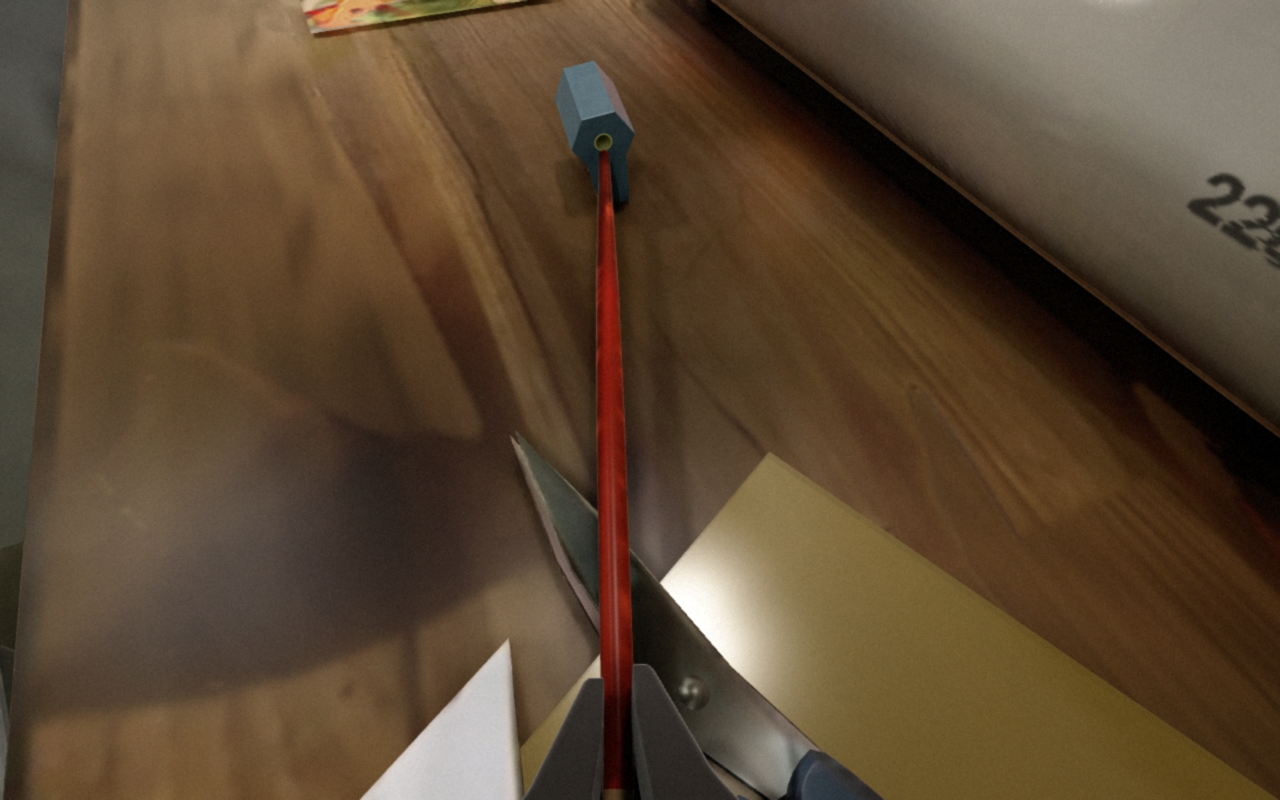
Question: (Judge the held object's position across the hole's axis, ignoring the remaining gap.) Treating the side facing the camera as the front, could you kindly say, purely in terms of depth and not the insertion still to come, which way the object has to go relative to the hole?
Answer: Toward the front
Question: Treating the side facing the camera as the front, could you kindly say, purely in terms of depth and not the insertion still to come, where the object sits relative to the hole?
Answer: Behind it
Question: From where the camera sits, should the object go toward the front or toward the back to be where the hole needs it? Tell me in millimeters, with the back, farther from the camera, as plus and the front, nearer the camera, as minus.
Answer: -2.4 mm
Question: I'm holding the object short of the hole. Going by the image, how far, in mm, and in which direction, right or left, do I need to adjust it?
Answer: 1.1 mm, right
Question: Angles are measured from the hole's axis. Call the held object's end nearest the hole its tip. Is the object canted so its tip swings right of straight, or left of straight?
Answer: Right
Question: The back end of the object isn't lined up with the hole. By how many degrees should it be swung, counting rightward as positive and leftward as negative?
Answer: +11.4°
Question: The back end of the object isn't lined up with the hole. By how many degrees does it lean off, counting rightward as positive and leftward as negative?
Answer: -11.4°
